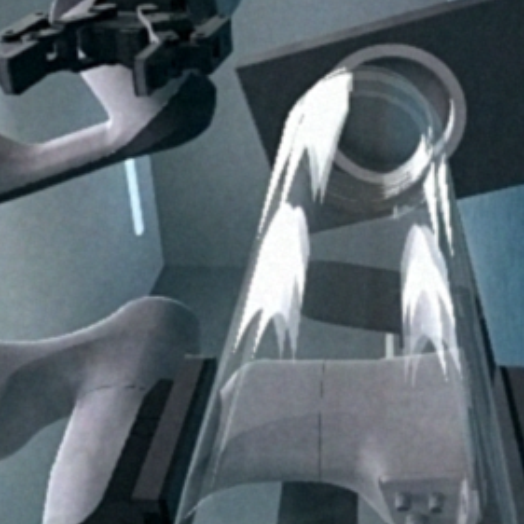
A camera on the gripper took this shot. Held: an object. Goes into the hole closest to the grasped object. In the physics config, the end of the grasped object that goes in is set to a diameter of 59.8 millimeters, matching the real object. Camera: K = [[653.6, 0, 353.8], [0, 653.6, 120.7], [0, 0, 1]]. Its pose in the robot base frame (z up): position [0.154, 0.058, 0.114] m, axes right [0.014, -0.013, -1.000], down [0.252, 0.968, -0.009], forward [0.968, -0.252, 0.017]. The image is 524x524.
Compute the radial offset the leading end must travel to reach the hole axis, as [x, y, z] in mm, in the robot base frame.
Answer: [2.7, 3.6, -12.2]
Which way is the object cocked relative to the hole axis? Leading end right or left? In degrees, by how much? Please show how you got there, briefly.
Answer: Leading end at (364, 125)
50 mm back along its center line: (362, 184)
If it were straight, that would be at (364, 176)
The difference has a component of 2.4 px left
At about 2.65 px/mm, that's 2.4 / 2.65 = 0.9 mm
Its back end leans asin(0.9 / 50) = 1° that way, so its leading end points right
Final answer: Right, 1°
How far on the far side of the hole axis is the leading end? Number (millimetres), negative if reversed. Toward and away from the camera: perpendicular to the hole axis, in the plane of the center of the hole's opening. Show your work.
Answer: Leading end at (364, 125), hole at (390, 117)
Gap along the axis ≈ 21.4 mm
Pushed straight in, it lands at (364, 108)
Its miss has a component of 10.0 px to the near side
Scale that way ≈ 1.94 px/mm
Offset = 10.0 / 1.94 = 5.2 mm
Final answer: -5.2
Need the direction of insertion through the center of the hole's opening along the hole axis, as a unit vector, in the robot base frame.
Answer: [0.80, -0.60, 0.00]
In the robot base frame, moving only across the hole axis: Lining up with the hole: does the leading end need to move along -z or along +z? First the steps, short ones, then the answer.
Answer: Move right ≈ 12.0 mm, along [-0.03, -0.04, -1.00]
Move to the far side ≈ 5.2 mm, along [0.60, 0.80, -0.05]
z: 12.0 × -1.0 + 5.2 × -0.05 = -12.3 mm
Final answer: -z
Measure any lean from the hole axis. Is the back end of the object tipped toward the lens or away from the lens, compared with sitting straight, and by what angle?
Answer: Away from the lens, 4°
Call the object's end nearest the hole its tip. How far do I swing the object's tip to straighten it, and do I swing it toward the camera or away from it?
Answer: 4°, away from the camera
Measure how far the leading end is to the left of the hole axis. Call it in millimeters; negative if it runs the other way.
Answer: 12.0
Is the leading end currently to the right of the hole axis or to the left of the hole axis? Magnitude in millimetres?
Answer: Left, 12.0 mm
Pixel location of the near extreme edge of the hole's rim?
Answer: (388, 56)
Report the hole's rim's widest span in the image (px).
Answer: 127 px
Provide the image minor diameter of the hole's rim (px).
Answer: 116 px
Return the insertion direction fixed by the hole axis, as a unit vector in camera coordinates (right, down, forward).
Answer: [0.02, -0.38, 0.92]
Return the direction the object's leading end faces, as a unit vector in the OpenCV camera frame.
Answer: [0.03, -0.44, 0.90]
